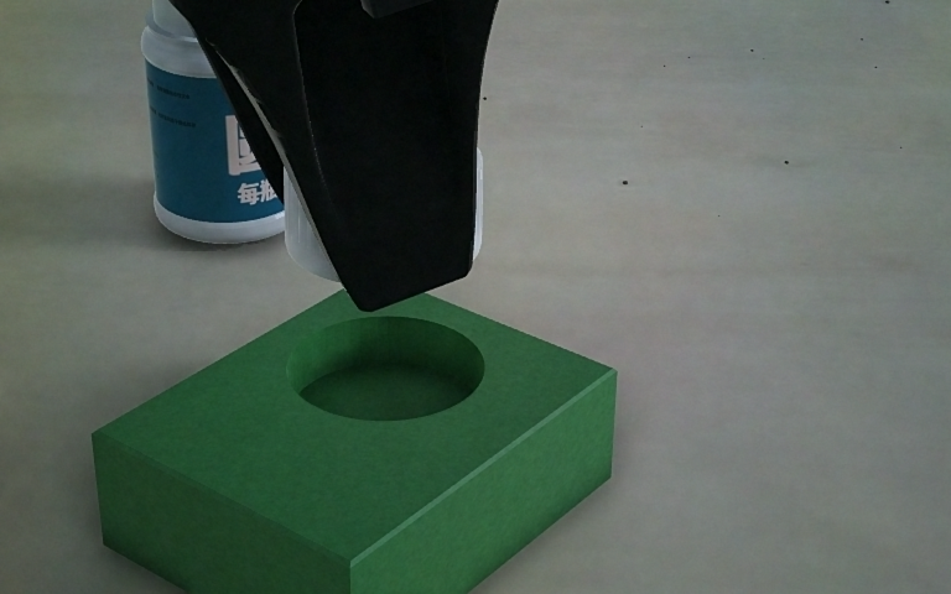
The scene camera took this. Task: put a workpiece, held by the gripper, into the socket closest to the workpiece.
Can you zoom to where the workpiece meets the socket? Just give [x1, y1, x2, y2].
[220, 200, 560, 540]
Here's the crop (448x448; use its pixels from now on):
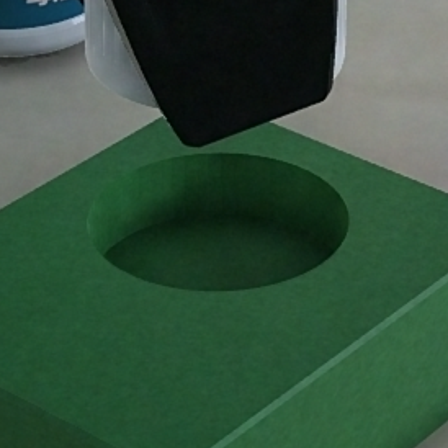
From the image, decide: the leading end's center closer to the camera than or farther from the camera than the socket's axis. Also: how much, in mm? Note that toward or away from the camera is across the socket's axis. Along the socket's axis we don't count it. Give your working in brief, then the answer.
Leading end at (215, 56), socket at (218, 218)
Gap along the axis ≈ 26.7 mm
Pushed straight in, it lands at (217, 220)
Its miss has a component of 1.6 px closer to the camera
Scale that way ≈ 3.67 px/mm
Offset = 1.6 / 3.67 = 0.4 mm
=> Closer, 0.4 mm
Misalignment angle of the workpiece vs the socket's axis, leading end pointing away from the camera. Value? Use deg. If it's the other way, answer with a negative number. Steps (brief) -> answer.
If it were straight, the workpiece would be seen about 62° from end-on
It's seen about 64° from end-on
Its upper end leans 64 - 62 = 2° farther from the camera, so its leading end points closer to the camera
=> -2
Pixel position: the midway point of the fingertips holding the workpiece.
(209, 44)
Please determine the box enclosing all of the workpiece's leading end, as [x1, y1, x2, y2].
[86, 3, 344, 115]
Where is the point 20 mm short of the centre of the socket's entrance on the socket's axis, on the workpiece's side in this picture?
(216, 97)
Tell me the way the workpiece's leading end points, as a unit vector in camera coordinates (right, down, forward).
[-0.02, 0.89, 0.46]
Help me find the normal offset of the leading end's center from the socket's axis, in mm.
0.4 mm
